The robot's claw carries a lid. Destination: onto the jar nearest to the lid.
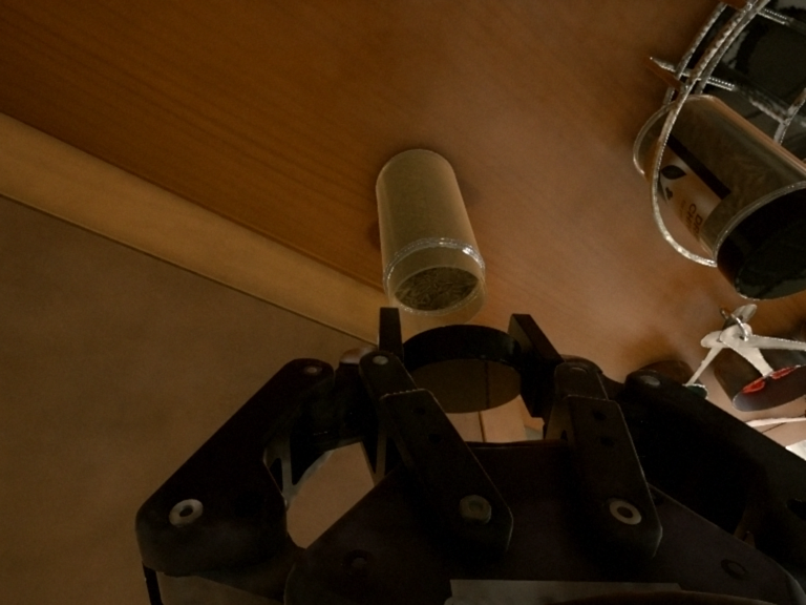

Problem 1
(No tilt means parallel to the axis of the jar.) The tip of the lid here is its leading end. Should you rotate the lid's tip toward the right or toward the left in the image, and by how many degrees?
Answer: Toward the left, 7°
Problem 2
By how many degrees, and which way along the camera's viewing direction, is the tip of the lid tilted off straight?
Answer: 7° toward the camera
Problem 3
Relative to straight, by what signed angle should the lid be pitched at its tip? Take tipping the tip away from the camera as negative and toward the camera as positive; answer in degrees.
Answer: -7°
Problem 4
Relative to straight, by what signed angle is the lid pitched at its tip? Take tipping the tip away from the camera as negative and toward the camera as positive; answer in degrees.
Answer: +7°
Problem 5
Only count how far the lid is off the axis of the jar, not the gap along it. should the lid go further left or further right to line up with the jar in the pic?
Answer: further left
